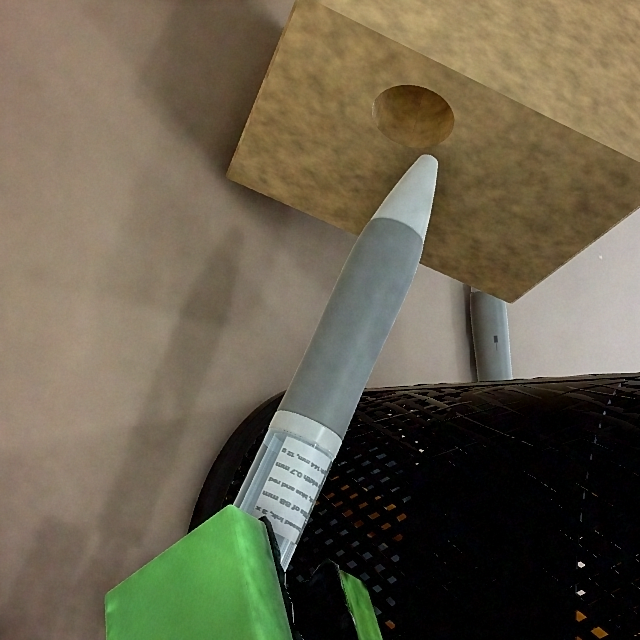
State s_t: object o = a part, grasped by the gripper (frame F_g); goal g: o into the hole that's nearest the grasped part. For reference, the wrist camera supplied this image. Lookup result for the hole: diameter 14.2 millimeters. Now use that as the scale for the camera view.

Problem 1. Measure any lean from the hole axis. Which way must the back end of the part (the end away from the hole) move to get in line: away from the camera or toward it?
Toward it

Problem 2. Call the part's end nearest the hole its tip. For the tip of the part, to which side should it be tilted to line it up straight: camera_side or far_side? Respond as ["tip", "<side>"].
["tip", "far_side"]

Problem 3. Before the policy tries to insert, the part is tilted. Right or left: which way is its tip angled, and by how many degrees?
Right, 8 degrees

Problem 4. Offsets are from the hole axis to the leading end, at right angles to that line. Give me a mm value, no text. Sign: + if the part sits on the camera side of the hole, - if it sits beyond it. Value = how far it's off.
-3

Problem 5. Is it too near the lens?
No

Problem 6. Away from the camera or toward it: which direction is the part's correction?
Toward the camera.

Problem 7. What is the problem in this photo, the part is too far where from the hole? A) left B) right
B

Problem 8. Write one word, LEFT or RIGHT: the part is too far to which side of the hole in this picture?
RIGHT

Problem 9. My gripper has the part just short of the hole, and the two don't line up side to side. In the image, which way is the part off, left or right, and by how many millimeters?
Right, 5 mm
